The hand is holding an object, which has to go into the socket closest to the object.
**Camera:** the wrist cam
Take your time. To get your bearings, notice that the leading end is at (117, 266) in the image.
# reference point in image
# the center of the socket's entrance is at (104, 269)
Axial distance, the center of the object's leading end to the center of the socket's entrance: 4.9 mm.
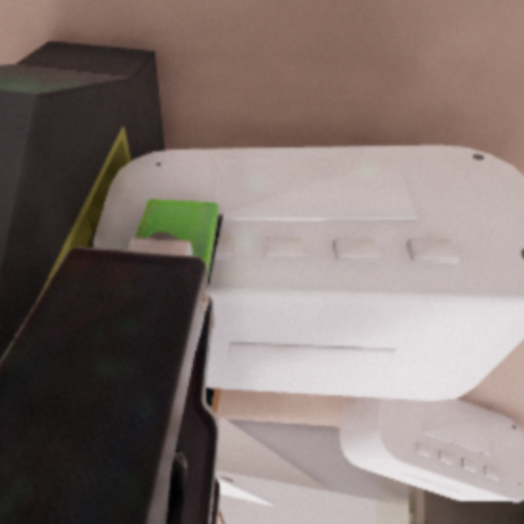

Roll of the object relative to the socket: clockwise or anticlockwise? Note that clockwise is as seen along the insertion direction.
clockwise
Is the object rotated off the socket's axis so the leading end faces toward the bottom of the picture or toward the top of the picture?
down
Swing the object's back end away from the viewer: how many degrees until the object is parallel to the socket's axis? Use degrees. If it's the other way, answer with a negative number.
-4
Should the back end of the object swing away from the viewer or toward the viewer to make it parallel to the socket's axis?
toward
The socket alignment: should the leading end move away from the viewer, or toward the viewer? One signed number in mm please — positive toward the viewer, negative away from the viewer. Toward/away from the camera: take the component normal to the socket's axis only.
0
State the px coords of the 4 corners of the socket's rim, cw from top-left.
(122, 137), (143, 242), (88, 387), (34, 317)
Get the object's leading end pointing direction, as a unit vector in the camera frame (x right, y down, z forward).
[-0.99, -0.02, 0.13]
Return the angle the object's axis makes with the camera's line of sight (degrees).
75°
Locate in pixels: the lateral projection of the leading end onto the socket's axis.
(116, 271)
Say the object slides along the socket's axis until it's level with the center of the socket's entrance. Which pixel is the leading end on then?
(105, 263)
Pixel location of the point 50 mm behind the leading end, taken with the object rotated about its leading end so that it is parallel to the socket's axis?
(245, 292)
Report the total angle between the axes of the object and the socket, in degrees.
11°
